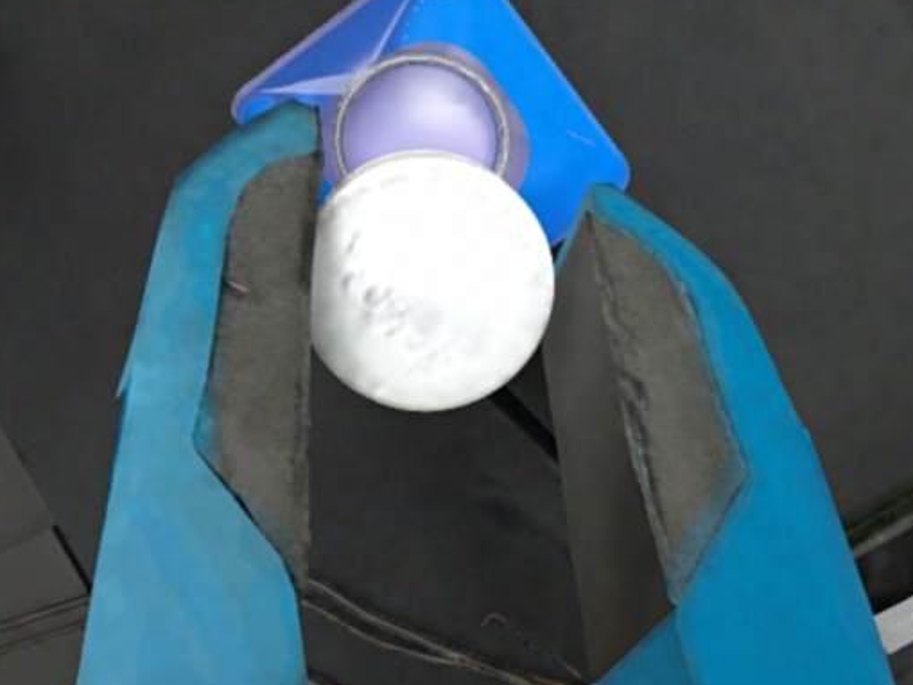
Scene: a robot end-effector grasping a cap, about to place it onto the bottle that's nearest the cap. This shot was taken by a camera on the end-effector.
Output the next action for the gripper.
Tilt the cap's rear end 2° toward the bottom of the picture, pivoting on its leading end. Move the cap 21 mm toward the top of the picture. Then push it straight on.

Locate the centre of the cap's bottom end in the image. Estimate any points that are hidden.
(420,267)

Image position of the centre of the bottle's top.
(421,141)

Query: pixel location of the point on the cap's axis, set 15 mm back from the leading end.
(423,279)

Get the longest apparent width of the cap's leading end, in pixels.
236

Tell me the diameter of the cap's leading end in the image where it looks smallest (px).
231

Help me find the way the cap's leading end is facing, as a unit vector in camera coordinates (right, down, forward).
[0.03, -0.10, 0.99]

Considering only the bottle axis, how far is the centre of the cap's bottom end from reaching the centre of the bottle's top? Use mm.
Unclear from nearly end-on: roughly 4 to 24 mm. A look from the side would help.

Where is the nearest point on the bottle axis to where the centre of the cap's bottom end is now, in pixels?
(423,146)

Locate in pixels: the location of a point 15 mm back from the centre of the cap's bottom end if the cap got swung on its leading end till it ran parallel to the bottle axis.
(422,283)

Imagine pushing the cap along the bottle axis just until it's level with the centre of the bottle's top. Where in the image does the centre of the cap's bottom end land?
(419,250)
